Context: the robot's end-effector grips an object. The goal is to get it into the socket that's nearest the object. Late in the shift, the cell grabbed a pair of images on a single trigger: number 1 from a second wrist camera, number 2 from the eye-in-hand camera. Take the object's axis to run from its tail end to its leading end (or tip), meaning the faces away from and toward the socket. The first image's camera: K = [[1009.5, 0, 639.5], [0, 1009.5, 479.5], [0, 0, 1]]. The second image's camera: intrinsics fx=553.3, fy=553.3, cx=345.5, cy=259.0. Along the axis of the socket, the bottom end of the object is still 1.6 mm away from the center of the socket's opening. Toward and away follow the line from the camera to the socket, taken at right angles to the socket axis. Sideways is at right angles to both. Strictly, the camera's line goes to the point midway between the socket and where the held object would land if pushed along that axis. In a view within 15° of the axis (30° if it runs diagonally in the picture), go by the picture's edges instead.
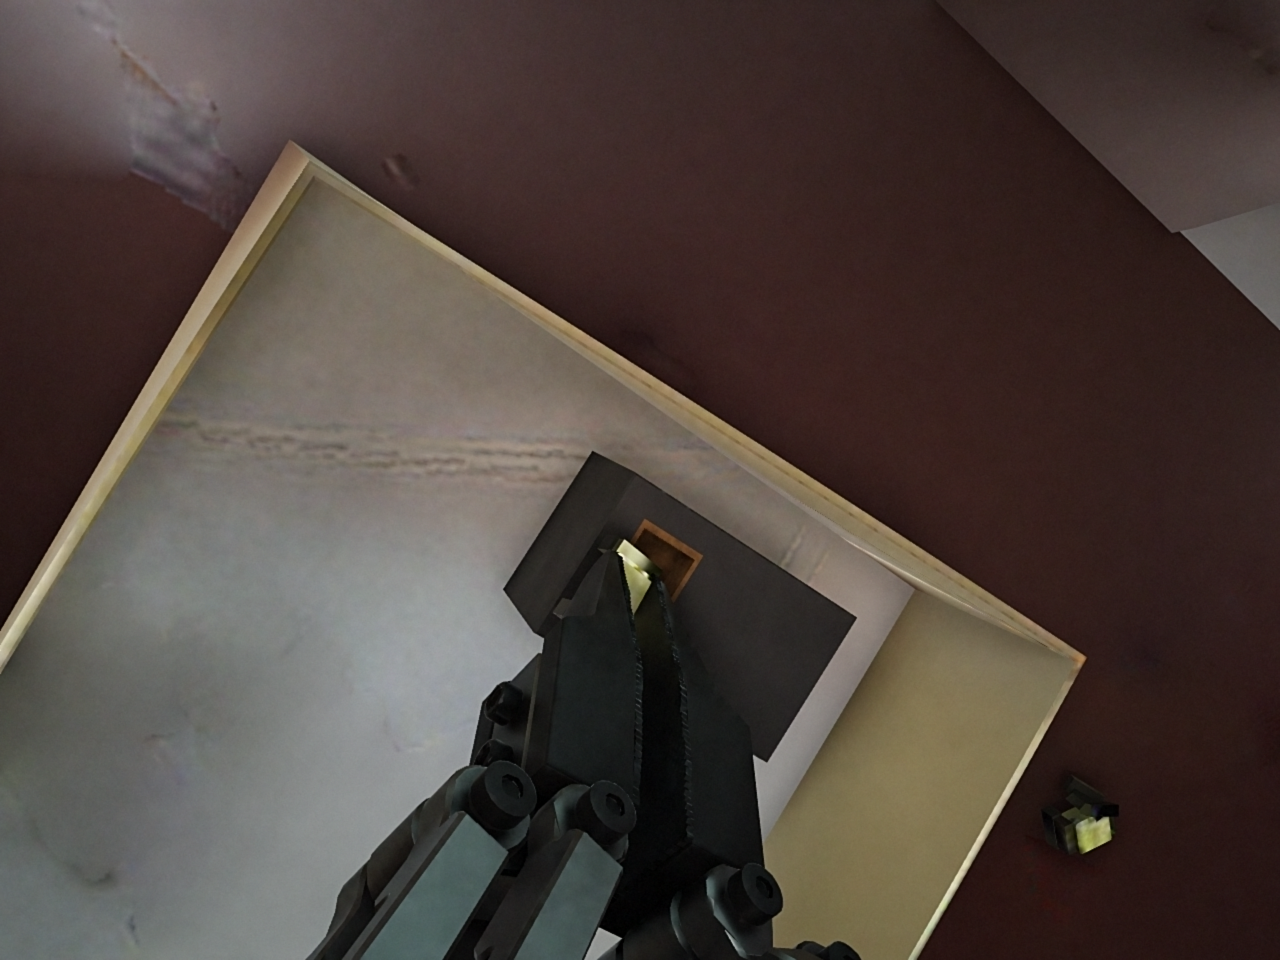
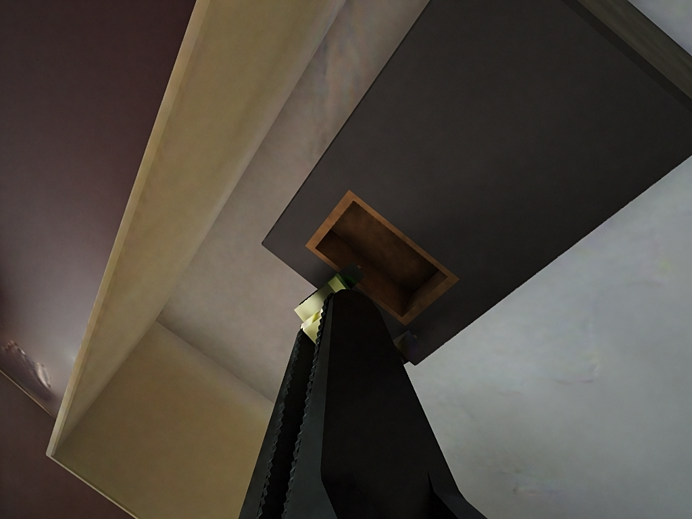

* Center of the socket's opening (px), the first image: (643, 586)
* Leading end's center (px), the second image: (371, 312)

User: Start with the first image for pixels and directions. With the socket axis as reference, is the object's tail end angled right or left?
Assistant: Right

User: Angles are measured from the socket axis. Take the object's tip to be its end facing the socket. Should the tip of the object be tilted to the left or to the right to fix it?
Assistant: The tip should be tilted to the right.
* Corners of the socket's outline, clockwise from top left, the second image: (353, 200), (448, 276), (401, 317), (314, 248)

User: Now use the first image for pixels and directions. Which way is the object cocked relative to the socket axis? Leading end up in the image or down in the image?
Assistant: Down

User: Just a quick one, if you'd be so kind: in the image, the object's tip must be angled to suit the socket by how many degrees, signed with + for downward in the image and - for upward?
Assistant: -9°
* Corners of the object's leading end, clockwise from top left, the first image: (603, 542), (638, 569), (592, 636), (556, 609)
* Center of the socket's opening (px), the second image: (378, 261)

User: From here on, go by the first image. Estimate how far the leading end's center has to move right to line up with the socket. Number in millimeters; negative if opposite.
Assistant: 8.9

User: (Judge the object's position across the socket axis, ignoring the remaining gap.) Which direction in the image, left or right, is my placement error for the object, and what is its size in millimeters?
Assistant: Left, 8.9 mm

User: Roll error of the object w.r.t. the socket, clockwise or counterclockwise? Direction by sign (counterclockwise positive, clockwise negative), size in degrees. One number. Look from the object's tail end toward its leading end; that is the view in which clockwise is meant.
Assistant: -7

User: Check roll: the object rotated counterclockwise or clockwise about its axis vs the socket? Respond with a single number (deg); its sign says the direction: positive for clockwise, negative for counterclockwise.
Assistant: 7
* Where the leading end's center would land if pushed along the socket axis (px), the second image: (374, 306)
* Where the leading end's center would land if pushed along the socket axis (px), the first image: (595, 586)
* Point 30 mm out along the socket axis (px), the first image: (706, 637)
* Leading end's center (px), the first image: (598, 589)
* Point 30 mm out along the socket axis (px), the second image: (292, 407)
